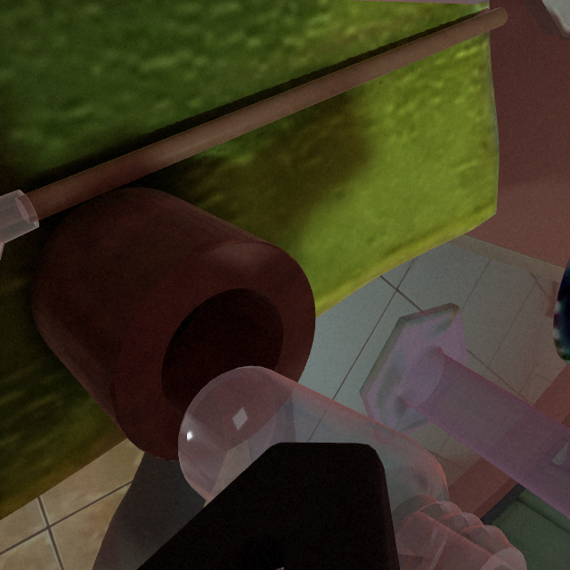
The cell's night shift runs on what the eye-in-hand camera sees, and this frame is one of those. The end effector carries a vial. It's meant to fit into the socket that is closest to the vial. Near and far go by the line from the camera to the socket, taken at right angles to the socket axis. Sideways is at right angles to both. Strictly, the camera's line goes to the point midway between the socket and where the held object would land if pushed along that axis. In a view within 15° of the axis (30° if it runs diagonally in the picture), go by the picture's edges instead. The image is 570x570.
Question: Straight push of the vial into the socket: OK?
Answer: Not yet. Swing the vial's rear end 5° down in the image and 10° farther from the camera, pivoting on its leading end. Move the vial 8.4 mm up in the image and 8.9 mm closer to the camera. Then guide it straight in.
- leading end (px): [233, 428]
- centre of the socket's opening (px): [226, 356]
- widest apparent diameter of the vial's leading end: 135 px
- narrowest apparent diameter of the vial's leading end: 101 px
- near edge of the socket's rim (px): [184, 318]
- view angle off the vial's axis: 40°
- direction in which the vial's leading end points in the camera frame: [-0.59, -0.17, 0.79]
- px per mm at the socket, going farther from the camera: 4.2
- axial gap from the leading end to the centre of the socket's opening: 3.5 mm
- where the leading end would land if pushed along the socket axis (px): [222, 418]
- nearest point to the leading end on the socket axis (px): [238, 365]
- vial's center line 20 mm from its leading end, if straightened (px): [309, 496]
